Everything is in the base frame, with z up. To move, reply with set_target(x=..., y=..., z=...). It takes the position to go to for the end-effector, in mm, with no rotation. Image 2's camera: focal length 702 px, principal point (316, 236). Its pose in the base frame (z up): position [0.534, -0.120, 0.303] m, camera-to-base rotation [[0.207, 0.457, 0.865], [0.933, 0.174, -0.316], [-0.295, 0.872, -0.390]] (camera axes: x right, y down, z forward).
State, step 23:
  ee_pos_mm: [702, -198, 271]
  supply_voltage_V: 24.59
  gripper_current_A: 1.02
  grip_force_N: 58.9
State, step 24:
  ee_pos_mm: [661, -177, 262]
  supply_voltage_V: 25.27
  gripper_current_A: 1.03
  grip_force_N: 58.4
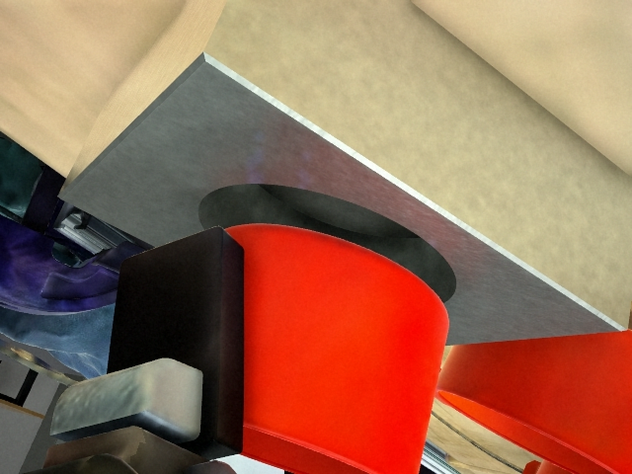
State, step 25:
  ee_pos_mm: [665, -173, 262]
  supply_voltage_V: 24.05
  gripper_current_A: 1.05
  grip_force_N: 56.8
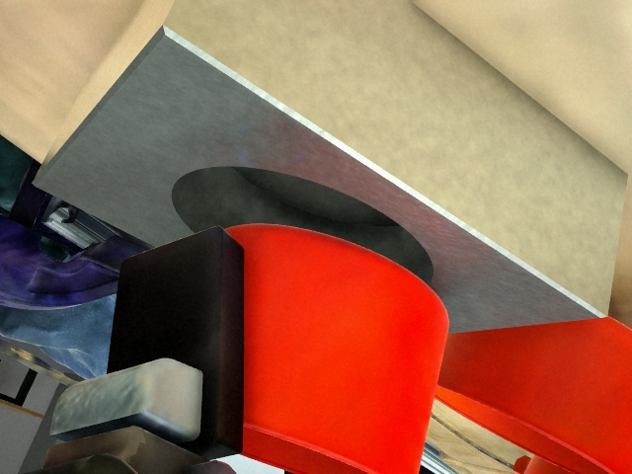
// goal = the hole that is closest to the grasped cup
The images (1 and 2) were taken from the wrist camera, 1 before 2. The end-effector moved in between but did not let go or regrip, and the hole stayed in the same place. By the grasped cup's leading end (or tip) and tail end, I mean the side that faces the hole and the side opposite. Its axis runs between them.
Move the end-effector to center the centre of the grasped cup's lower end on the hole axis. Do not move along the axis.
set_target(x=657, y=-178, z=262)
